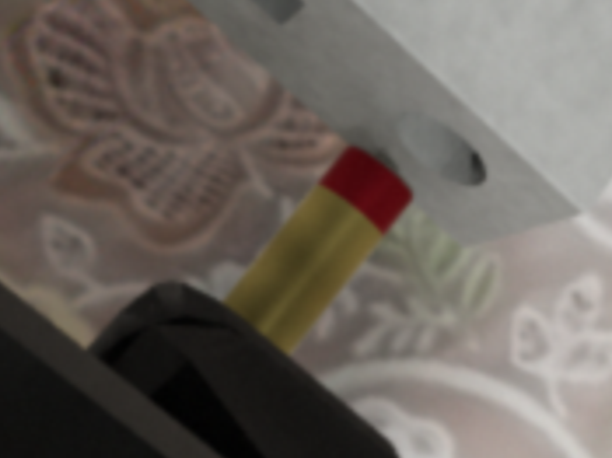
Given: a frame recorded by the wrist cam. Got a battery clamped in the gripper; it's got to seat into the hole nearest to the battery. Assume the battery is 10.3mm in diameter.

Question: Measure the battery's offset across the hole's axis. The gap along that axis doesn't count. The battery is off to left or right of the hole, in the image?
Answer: Left
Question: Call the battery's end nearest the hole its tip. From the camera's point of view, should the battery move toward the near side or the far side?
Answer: Toward the near side.
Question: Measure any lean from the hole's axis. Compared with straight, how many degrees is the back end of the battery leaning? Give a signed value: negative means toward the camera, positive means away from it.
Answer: +12°
